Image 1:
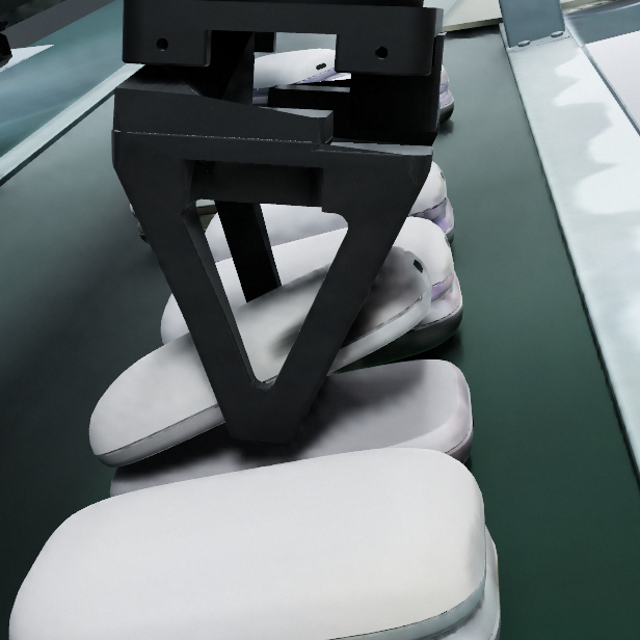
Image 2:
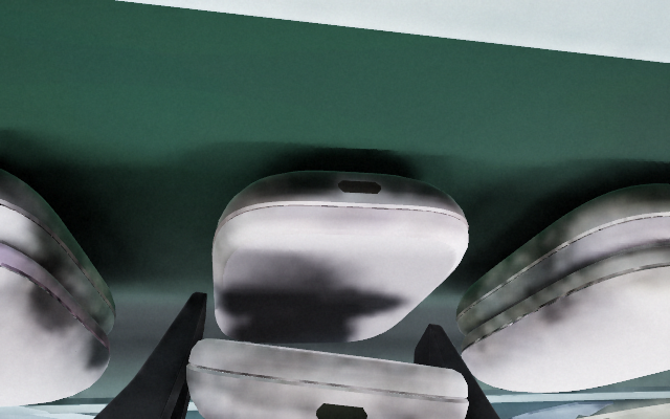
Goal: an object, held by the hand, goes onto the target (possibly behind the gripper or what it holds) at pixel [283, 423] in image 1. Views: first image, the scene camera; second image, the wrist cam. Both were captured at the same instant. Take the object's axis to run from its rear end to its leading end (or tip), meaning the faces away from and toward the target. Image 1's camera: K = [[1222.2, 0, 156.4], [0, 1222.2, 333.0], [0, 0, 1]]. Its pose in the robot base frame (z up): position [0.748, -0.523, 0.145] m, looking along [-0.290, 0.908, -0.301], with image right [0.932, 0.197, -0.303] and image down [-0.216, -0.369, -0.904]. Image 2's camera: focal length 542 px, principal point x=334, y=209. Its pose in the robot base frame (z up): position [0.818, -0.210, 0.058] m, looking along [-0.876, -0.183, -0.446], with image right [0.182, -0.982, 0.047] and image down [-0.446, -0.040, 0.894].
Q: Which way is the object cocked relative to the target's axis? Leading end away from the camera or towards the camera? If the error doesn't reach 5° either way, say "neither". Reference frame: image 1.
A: towards
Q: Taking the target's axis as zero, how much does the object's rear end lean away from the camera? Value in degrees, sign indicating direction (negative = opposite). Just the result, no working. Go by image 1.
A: 10
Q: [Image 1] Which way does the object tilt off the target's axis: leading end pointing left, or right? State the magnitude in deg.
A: right, 11°
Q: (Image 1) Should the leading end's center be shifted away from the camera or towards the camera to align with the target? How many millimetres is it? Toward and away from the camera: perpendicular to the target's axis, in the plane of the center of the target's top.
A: towards, 2.7 mm
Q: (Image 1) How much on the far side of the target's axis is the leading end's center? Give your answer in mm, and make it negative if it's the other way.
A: 2.7
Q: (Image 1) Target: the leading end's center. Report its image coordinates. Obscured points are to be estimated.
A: x=269, y=378
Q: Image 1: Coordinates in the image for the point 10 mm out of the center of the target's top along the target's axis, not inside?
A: x=273, y=389
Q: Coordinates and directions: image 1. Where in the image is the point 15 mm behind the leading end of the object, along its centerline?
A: x=242, y=328
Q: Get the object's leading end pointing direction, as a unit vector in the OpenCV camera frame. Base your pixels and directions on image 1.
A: [0.48, 0.87, 0.11]
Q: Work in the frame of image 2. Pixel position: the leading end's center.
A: x=313, y=351
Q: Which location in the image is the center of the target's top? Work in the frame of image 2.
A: x=322, y=304
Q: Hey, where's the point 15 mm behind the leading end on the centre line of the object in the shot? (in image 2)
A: x=305, y=413
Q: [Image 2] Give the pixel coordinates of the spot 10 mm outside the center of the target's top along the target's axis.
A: x=323, y=341
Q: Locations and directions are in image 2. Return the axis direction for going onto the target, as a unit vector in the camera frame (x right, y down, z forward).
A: [-0.05, -0.89, 0.45]
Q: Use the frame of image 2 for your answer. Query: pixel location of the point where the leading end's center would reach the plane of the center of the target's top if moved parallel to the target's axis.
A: x=312, y=304
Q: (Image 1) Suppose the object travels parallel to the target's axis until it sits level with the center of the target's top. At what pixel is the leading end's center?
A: x=282, y=419
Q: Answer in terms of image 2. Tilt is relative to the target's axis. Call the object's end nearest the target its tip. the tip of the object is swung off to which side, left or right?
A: right
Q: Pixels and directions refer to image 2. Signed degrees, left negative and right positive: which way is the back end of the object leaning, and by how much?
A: -9°
